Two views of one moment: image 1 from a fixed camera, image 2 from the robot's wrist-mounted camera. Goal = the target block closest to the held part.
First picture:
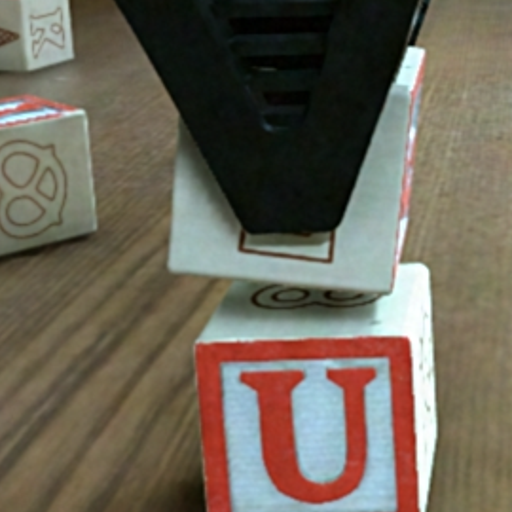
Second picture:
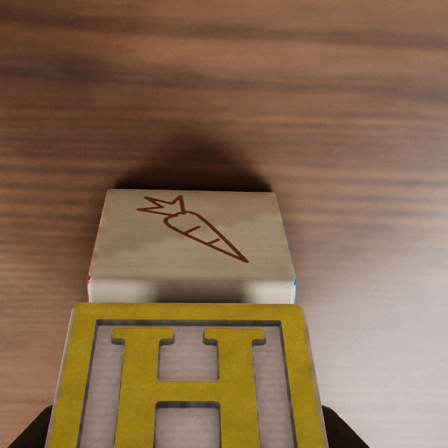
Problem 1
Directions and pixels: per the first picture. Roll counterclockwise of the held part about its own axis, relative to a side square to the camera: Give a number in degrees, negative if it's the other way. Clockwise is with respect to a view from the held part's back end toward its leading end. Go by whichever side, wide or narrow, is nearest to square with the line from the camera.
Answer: -6
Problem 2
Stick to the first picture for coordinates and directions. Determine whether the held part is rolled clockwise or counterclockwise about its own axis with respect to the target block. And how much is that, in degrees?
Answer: Counterclockwise, 1°
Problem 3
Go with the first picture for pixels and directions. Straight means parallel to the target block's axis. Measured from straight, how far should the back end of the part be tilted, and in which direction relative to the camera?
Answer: 2°, away from the camera
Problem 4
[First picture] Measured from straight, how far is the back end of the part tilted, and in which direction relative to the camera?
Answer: 2°, toward the camera
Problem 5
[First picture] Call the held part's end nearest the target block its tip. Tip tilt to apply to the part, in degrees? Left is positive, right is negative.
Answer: -8°
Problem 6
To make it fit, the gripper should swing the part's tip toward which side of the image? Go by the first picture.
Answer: Right
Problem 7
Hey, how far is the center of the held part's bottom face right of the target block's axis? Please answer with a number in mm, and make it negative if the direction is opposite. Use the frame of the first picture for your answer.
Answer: -2.9
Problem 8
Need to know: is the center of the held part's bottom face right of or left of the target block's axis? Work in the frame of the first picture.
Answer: Left
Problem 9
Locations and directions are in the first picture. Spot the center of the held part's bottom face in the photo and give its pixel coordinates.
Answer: (295, 252)
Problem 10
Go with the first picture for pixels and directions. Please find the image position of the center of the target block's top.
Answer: (318, 298)
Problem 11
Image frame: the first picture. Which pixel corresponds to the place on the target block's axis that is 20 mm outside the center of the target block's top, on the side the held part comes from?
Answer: (309, 165)
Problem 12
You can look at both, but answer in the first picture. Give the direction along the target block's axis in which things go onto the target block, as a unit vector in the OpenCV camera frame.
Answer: [0.02, 0.98, 0.21]
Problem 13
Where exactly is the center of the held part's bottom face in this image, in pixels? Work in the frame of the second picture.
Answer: (188, 380)
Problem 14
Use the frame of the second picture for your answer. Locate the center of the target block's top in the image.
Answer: (190, 363)
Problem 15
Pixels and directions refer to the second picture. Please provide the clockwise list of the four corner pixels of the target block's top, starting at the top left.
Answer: (84, 277), (299, 281), (282, 439), (92, 438)
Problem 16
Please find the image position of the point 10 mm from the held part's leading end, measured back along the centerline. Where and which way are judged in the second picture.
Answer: (187, 440)
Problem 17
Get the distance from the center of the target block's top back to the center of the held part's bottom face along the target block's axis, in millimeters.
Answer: 7.2 mm
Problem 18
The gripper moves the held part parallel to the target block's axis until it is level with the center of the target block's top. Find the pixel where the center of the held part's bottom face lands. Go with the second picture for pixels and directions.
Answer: (188, 348)
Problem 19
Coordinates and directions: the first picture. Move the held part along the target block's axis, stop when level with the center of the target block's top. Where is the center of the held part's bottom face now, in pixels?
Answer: (298, 300)
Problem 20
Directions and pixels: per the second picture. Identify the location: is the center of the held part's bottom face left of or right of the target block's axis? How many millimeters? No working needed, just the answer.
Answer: Left, 0.2 mm
